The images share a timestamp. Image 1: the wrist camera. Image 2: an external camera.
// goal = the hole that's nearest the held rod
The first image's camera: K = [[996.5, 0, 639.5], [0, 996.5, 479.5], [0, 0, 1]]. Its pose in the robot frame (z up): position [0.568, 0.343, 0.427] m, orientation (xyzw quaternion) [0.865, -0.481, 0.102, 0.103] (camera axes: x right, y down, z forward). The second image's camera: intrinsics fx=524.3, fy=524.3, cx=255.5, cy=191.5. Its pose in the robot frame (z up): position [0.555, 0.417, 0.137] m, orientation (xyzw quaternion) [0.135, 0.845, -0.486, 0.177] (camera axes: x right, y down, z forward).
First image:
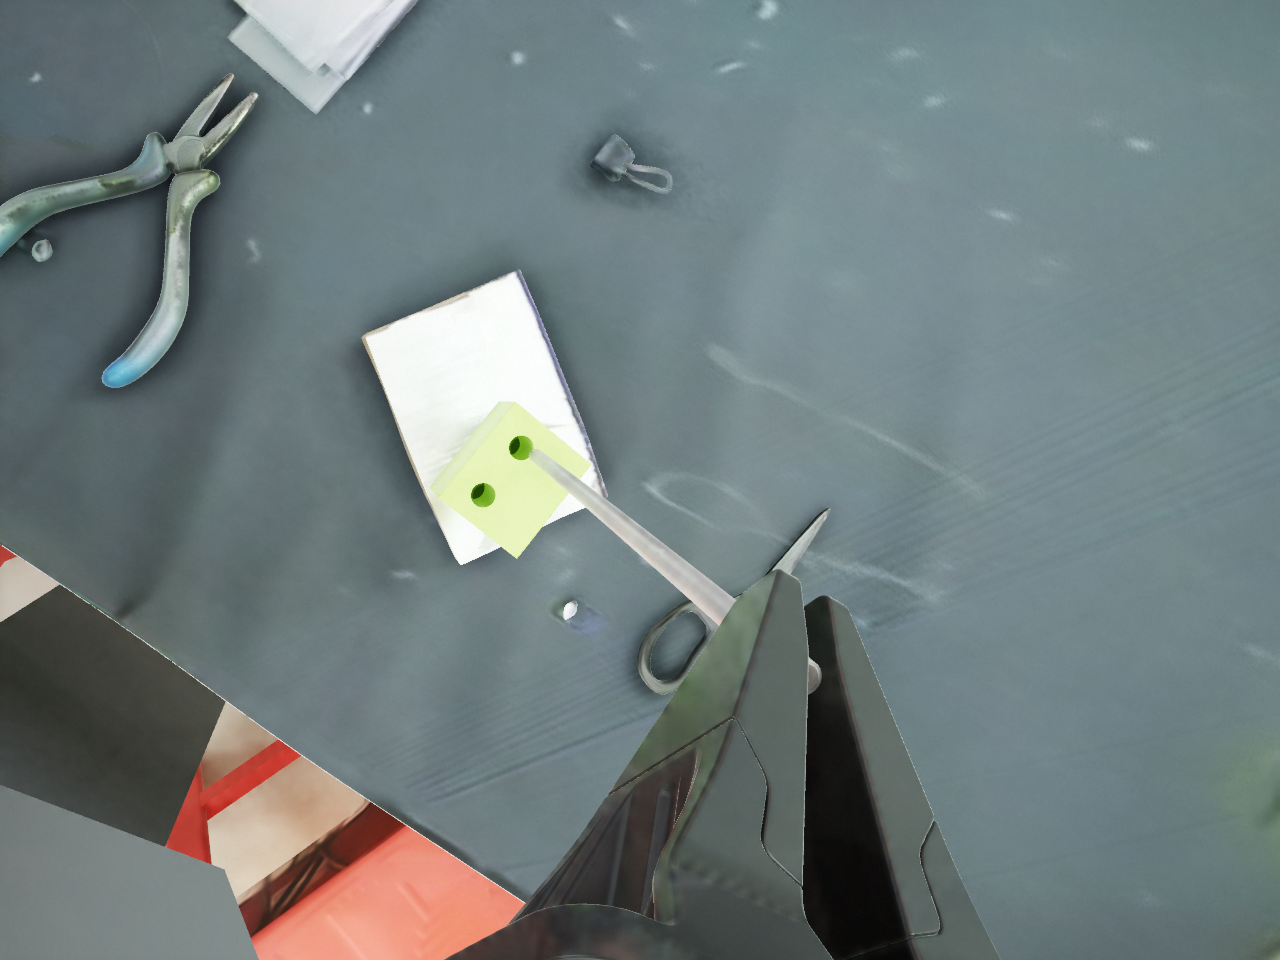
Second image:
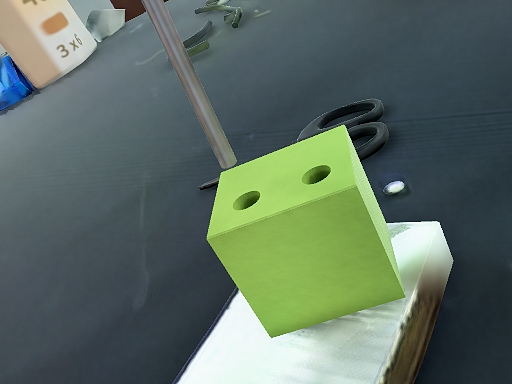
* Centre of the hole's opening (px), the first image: [521, 447]
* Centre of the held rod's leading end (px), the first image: [535, 455]
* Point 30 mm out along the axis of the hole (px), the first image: [535, 452]
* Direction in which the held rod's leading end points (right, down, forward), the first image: [-0.26, -0.15, 0.95]
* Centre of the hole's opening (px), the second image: [246, 200]
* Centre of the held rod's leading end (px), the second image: [229, 164]
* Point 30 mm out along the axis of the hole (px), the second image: [197, 115]
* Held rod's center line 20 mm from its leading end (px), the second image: [201, 103]
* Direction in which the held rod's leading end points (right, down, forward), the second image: [0.36, 0.81, 0.46]
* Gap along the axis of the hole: 11 mm
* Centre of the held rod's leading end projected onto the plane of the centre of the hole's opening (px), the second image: [246, 193]
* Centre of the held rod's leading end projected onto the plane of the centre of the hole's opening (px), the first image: [530, 453]
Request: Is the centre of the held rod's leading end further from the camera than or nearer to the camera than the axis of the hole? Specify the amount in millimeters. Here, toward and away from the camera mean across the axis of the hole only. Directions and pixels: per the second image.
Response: 4 mm further
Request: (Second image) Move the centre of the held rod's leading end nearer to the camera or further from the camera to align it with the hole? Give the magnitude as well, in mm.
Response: 4 mm nearer
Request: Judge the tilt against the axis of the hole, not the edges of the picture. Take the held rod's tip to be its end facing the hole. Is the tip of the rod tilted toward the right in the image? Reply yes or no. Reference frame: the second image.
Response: no
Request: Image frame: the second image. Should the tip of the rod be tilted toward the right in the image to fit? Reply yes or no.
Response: yes
